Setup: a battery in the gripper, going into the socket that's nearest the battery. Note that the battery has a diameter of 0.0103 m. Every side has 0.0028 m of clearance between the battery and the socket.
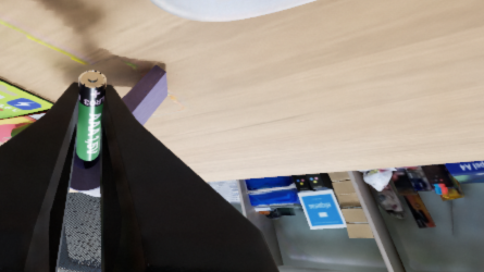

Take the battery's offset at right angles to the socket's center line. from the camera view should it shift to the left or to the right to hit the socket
to the left
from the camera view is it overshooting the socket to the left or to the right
to the right
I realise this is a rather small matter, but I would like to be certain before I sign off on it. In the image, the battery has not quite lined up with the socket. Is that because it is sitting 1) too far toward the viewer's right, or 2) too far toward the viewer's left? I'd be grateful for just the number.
1
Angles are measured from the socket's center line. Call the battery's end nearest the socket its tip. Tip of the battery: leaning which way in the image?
Left
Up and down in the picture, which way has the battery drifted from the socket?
Down
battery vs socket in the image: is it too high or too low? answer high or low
low
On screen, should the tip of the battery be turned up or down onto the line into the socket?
up
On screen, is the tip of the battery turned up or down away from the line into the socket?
down
